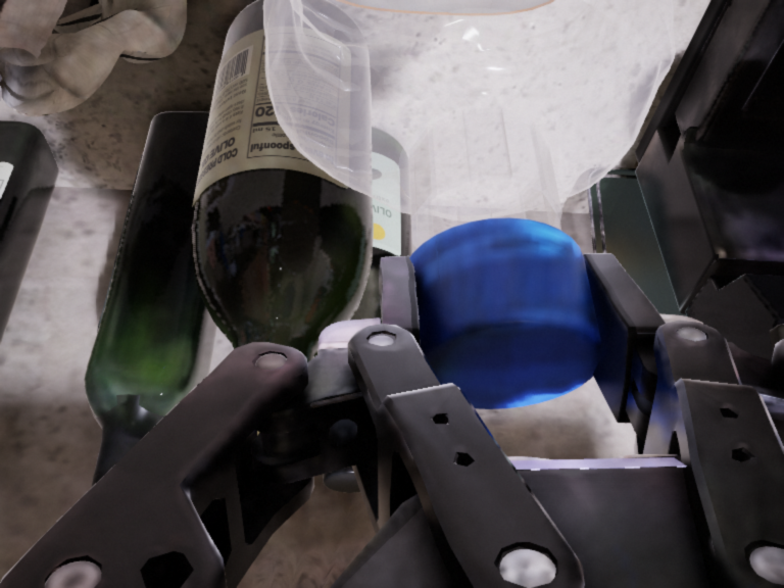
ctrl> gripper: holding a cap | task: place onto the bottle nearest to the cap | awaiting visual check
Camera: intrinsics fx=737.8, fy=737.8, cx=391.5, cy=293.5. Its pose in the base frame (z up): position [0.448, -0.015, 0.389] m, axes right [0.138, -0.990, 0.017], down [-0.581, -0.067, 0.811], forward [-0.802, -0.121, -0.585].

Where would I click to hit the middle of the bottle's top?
[485, 228]

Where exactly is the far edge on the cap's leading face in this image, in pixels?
[497, 315]

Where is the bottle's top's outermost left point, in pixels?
[410, 237]

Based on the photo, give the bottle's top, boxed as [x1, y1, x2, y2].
[411, 175, 560, 273]

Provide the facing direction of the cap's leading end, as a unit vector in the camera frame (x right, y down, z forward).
[-0.03, -0.84, 0.54]

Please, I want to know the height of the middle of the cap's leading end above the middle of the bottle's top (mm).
11.1 mm

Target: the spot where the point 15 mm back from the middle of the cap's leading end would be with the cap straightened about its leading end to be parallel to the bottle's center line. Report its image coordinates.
[498, 324]

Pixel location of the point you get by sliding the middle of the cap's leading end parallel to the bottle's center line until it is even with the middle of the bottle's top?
[487, 234]

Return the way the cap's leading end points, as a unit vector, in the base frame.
[0.05, 0.02, -1.00]

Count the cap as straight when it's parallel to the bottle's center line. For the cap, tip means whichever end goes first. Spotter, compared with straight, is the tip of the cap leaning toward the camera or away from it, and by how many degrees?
Toward the camera, 3°

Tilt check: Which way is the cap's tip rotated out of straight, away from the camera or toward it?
The tip is rotated 3° toward the camera.

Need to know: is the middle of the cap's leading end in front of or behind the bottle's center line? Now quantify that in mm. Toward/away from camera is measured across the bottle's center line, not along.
behind, 2.5 mm

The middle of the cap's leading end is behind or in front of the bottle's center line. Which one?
behind

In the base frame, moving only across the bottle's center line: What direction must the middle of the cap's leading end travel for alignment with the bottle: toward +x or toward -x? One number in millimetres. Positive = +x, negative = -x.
2.3

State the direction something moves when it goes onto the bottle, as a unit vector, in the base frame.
[0.00, 0.00, -1.00]

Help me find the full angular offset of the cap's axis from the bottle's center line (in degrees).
3 degrees
